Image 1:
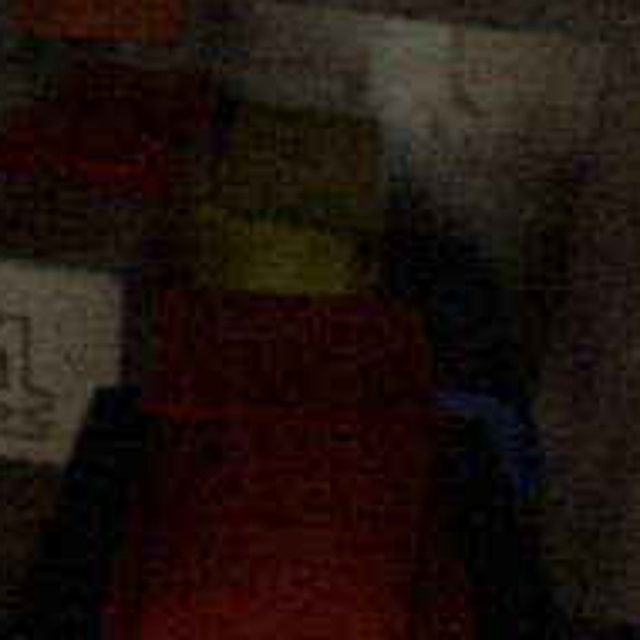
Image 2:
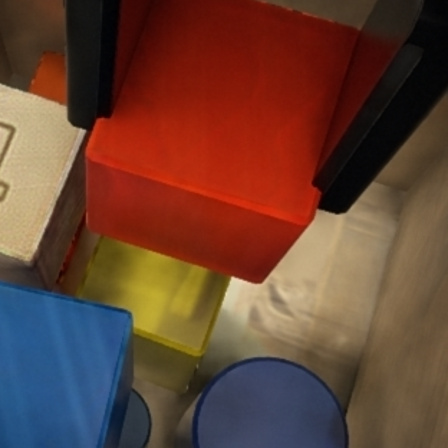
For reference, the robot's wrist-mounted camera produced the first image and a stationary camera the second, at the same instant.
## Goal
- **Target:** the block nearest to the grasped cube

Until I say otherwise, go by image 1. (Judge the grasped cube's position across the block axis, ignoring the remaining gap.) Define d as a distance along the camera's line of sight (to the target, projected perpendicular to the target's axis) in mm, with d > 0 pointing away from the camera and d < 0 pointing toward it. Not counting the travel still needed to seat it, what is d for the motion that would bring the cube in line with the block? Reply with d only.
6

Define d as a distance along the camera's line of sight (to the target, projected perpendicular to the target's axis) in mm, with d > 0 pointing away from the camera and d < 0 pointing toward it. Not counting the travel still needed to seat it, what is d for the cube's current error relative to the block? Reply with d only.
-6

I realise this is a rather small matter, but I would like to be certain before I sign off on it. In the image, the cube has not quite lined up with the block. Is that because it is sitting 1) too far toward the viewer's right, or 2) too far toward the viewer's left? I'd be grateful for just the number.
1

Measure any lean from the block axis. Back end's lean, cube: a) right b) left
a

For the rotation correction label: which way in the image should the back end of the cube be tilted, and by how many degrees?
Left, 3°

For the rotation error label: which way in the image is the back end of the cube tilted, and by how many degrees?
Right, 3°

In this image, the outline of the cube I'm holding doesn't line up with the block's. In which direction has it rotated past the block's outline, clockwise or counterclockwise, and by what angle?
Counterclockwise, 3°.

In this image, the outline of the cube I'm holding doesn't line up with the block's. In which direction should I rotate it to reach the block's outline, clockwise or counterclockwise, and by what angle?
Clockwise, 3°.
